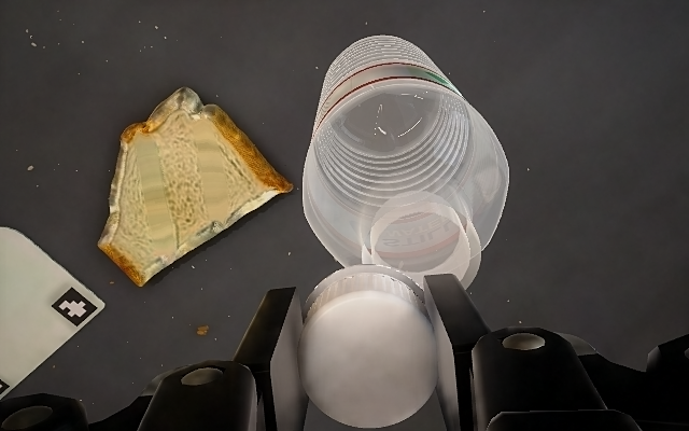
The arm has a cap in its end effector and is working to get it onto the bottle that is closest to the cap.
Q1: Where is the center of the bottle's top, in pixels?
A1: [421, 257]
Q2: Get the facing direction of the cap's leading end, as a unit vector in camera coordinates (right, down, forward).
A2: [0.03, -0.16, 0.99]
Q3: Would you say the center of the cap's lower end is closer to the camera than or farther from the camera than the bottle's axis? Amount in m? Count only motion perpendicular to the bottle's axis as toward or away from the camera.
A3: Farther, 0.0045 m
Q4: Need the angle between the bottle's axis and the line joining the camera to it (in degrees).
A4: 27.0°
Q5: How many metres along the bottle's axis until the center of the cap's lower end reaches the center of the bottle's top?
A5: 0.0196 m
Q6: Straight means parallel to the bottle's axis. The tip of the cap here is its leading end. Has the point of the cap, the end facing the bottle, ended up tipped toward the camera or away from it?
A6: Away from it
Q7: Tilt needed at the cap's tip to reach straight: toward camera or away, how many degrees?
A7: Toward, 13.3°
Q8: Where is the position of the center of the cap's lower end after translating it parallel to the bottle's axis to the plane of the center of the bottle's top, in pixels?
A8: [365, 282]
